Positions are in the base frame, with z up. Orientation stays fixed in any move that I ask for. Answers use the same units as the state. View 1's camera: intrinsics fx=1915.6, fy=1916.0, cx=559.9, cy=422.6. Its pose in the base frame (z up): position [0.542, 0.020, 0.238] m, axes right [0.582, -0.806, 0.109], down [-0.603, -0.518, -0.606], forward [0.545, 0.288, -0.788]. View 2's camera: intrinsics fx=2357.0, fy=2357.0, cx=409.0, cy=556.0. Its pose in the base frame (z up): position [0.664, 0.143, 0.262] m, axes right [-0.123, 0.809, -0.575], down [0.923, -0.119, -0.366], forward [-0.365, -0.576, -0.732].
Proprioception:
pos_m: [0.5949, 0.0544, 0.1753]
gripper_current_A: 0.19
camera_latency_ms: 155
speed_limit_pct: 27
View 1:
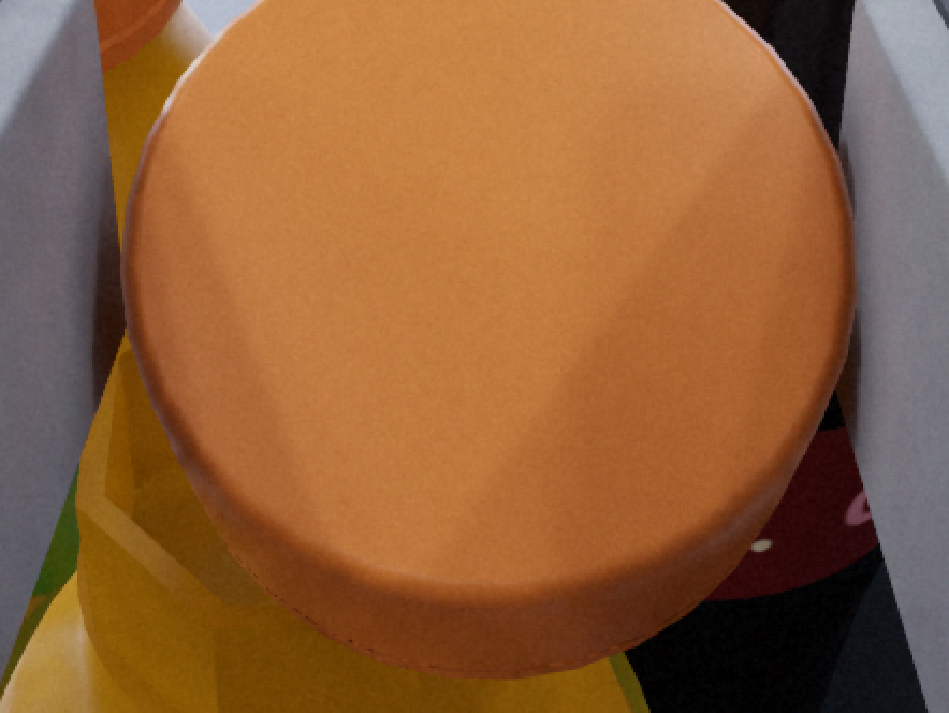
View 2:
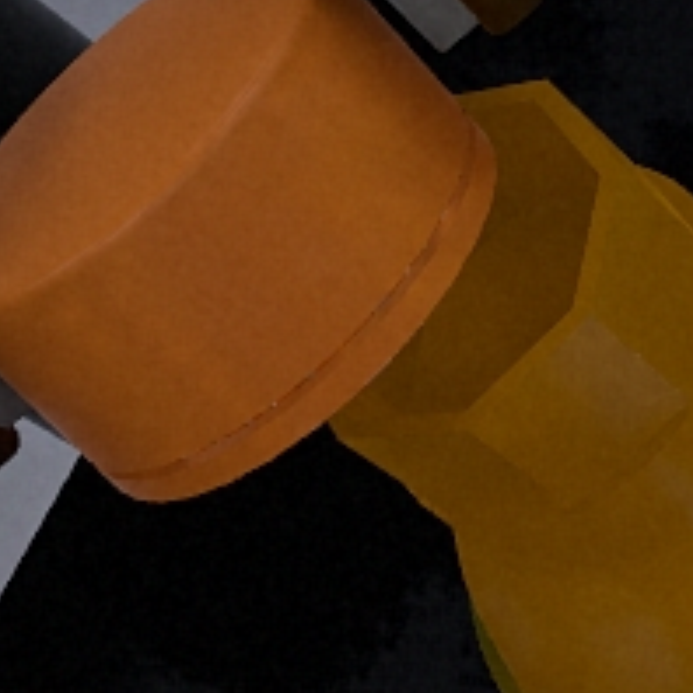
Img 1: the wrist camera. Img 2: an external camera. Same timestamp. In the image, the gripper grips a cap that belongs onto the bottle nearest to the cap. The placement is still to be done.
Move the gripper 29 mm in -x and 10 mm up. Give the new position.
[0.5659, 0.0544, 0.1853]
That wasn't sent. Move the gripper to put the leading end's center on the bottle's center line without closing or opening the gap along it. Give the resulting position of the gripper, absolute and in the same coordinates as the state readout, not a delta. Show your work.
Now at [0.5949, 0.0544, 0.1753]
Move by [-0.0052, 0.0066, 0.0000]
x: 0.5949 - 0.0052 = 0.5897
y: 0.0544 + 0.0066 = 0.0610
z: 0.1753 + 0.0000 = 0.1753
So: [0.5897, 0.0610, 0.1753]
